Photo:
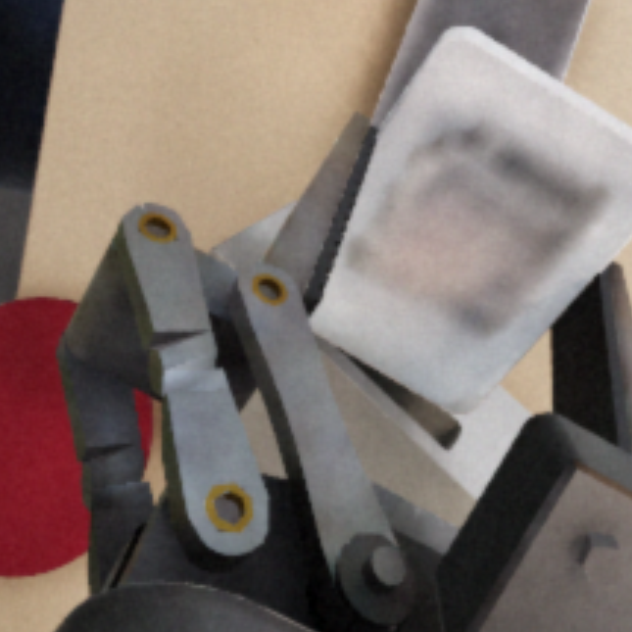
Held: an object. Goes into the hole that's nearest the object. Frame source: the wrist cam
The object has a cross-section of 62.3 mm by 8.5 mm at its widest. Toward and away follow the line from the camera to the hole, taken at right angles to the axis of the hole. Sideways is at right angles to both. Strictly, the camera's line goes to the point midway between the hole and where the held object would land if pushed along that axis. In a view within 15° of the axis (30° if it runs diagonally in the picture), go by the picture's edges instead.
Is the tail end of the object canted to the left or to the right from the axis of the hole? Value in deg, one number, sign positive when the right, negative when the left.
+1.0
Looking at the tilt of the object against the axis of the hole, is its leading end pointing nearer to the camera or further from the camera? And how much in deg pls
nearer, 0.6°
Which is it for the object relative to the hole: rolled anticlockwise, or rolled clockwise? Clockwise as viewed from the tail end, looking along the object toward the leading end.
anticlockwise
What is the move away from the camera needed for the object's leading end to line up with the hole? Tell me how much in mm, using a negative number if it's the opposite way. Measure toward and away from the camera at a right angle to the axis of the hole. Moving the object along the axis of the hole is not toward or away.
+9.6
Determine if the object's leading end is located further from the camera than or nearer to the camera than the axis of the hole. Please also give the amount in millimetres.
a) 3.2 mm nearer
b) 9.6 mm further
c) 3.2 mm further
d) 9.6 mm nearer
d
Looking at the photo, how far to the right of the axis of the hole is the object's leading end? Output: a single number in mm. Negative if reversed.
-0.4
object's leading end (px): [368, 354]
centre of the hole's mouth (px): [368, 356]
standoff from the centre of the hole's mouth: 9.2 mm
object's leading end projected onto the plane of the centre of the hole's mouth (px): [352, 375]
